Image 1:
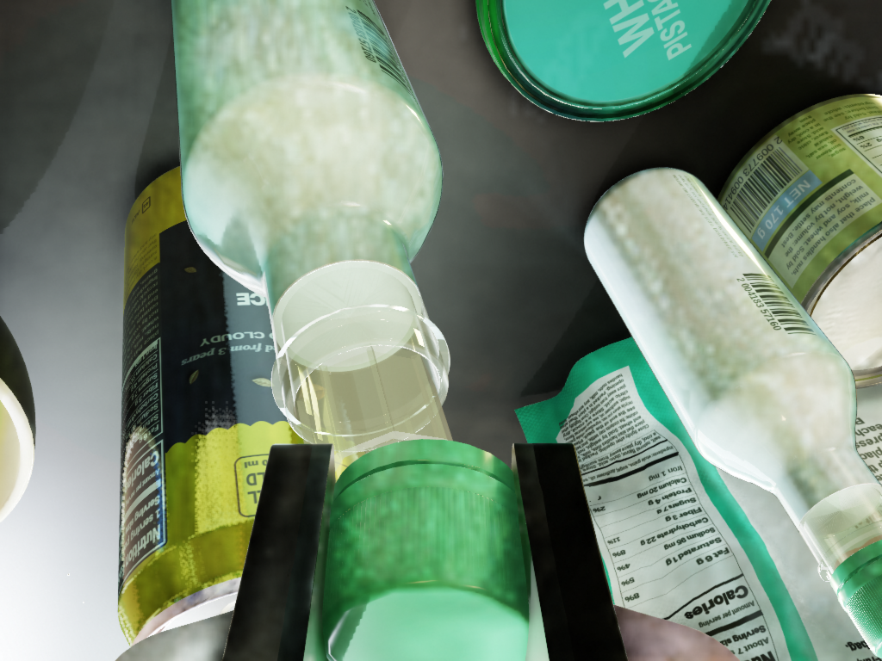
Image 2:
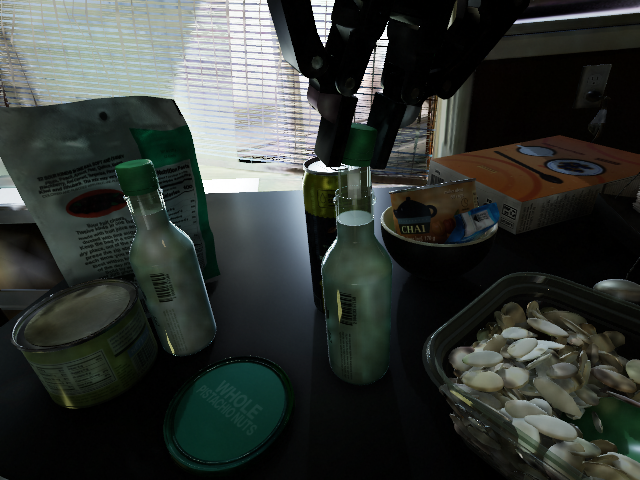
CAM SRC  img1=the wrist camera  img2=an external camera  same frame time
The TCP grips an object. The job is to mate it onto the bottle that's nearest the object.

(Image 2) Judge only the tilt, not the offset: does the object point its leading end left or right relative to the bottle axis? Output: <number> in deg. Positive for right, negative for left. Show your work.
Leading end at (349, 160)
10 mm back along its center line: (352, 143)
If it were straight, that would be at (348, 143)
The difference has a component of 4.1 px right
At about 1.77 px/mm, that's 4.1 / 1.77 = 2.3 mm
Its back end leans asin(2.3 / 10) = 13° that way, so its leading end points left
Final answer: -13
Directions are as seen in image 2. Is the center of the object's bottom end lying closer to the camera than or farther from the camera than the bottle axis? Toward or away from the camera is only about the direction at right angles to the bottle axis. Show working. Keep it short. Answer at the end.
Image 2: leading end at (349, 160), bottle at (353, 168)
Image 1: leading end at (427, 503), bottle at (389, 480)
Let g be the gap along the axis, d the offset away from image 2's camera, and s the offset to the right in image 2
s ≈ -2.6 mm
In image 2 it looks 4.7 mm out along the axis: 0.96 g + 0.29 d = 4.7
In image 1 it looks 4.1 mm across the axis (right is positive): -0.56 d - 0.83 s = 4.1
Solving: g = 5.9 mm, d = -3.5 mm
Final answer: closer
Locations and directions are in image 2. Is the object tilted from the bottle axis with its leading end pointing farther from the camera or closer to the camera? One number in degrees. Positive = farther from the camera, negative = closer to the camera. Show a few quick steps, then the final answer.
If it were straight, the object would be seen about 74° from end-on
It's seen about 77° from end-on
Its back end leans 77 - 74 = 3° farther from the camera, so its leading end points closer to the camera
Final answer: -3
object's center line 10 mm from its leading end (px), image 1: (428, 570)
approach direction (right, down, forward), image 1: [-0.24, -0.68, 0.69]
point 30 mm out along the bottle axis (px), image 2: (352, 115)
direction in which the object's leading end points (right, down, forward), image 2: [-0.16, 0.88, 0.44]
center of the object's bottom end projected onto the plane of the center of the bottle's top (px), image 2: (349, 170)
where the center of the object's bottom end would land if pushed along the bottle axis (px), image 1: (417, 466)
